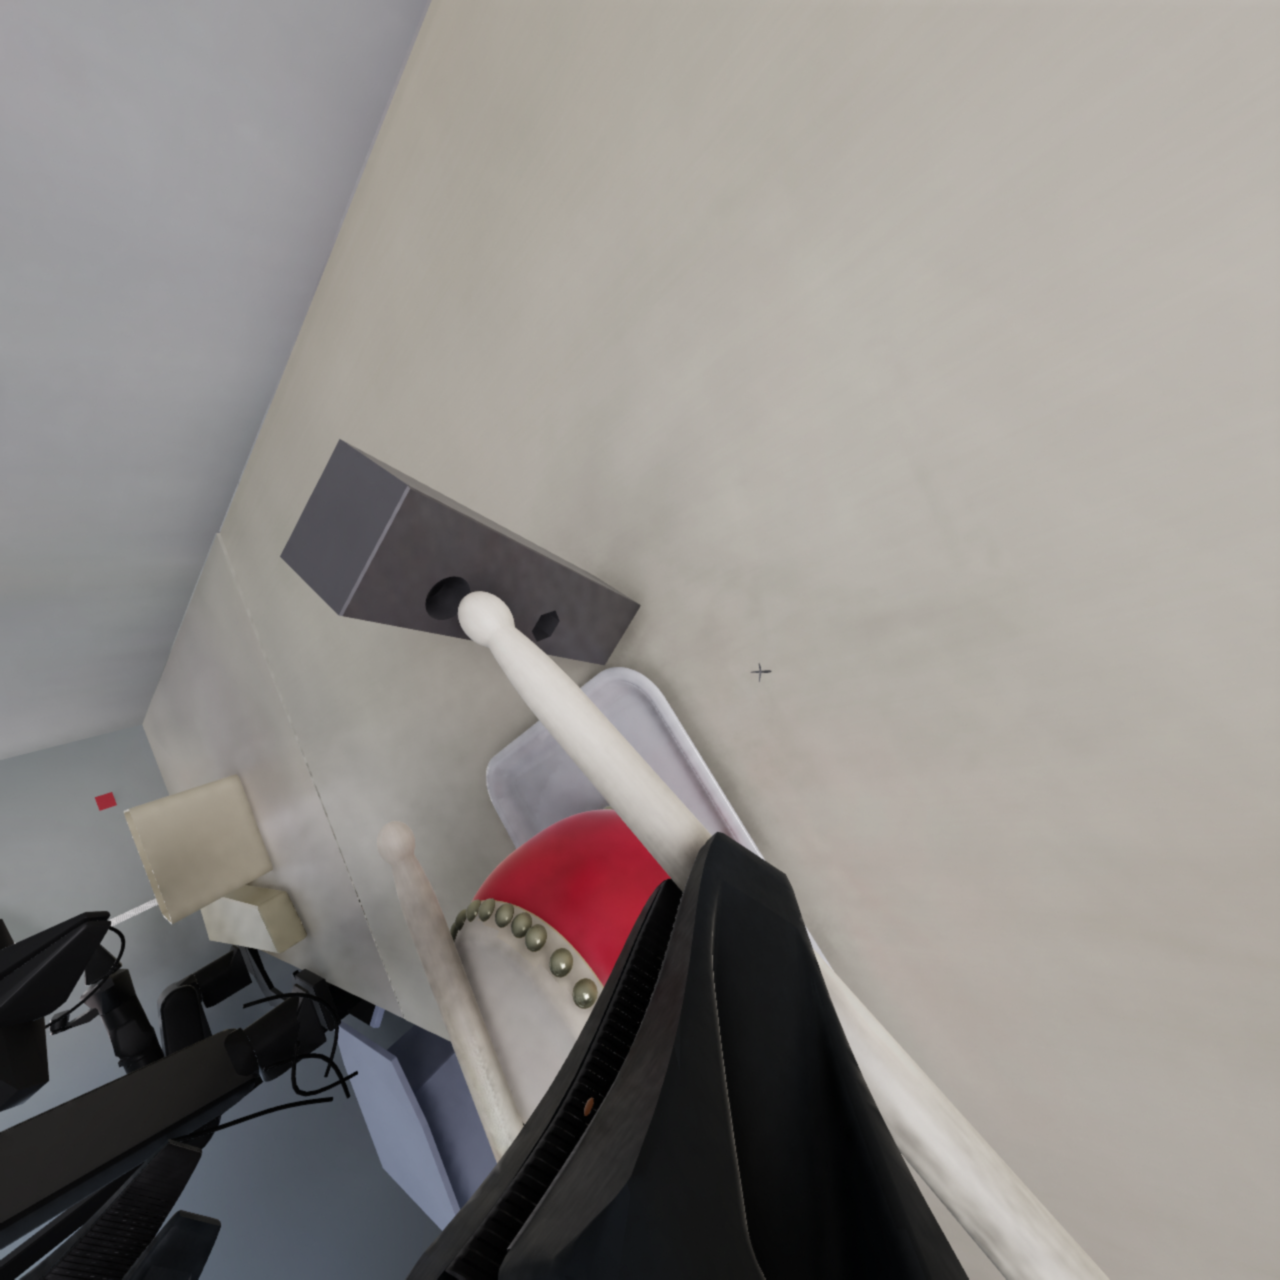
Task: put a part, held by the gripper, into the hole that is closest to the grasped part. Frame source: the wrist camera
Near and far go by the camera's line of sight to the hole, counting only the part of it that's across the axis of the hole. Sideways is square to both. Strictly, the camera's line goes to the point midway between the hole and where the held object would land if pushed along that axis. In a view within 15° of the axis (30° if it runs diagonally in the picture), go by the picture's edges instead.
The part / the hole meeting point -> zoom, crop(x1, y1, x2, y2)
crop(390, 560, 570, 740)
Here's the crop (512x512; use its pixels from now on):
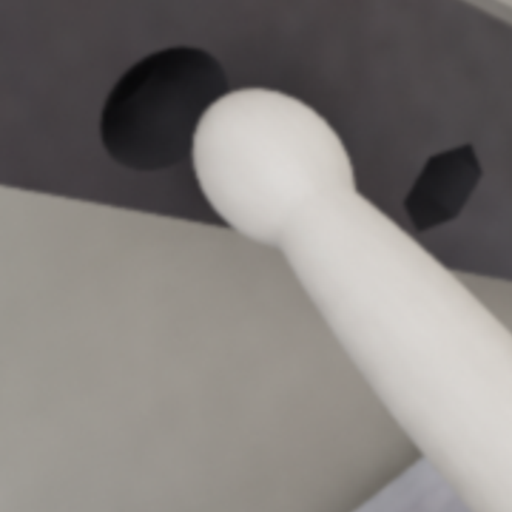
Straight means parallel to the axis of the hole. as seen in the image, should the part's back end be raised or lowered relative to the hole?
it should be raised.
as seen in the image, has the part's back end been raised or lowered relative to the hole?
it's been lowered.
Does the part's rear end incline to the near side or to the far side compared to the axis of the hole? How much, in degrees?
Far side, 9°
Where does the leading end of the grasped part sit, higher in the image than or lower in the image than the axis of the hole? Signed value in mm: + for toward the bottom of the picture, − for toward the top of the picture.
-3.8
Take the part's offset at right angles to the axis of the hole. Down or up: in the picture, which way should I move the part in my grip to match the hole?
down
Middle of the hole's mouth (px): (166, 109)
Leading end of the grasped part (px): (222, 108)
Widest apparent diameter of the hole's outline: 143 px
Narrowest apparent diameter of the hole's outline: 105 px
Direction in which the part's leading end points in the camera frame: [-0.67, -0.68, 0.29]
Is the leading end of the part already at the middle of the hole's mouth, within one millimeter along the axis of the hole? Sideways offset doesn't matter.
No
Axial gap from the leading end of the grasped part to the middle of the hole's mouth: 5.8 mm
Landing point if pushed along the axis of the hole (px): (190, 83)
